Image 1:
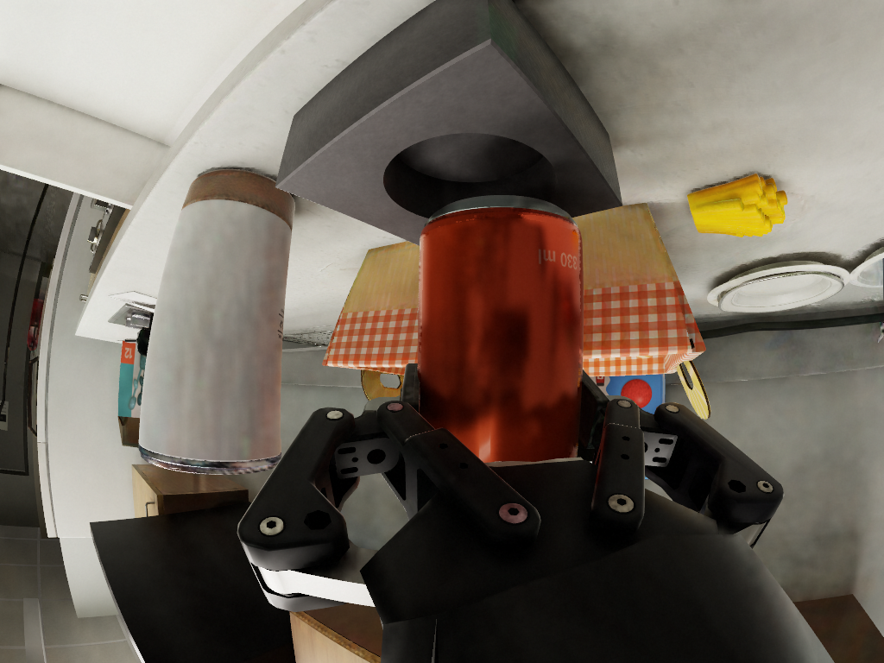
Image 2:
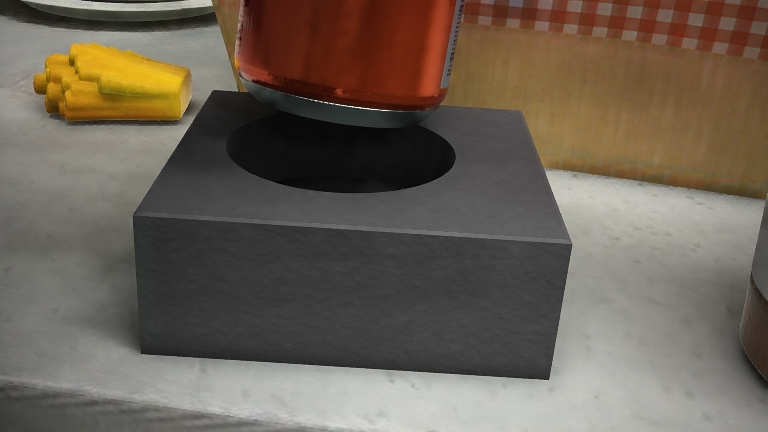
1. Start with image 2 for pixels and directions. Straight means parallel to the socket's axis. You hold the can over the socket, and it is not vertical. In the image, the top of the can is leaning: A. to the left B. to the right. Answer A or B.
B
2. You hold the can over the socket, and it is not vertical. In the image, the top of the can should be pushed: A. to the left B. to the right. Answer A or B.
A
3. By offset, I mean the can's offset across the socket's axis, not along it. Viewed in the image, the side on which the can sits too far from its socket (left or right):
Left
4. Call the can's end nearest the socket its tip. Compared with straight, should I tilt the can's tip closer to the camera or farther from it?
Farther from the camera.
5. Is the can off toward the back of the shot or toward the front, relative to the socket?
Toward the back
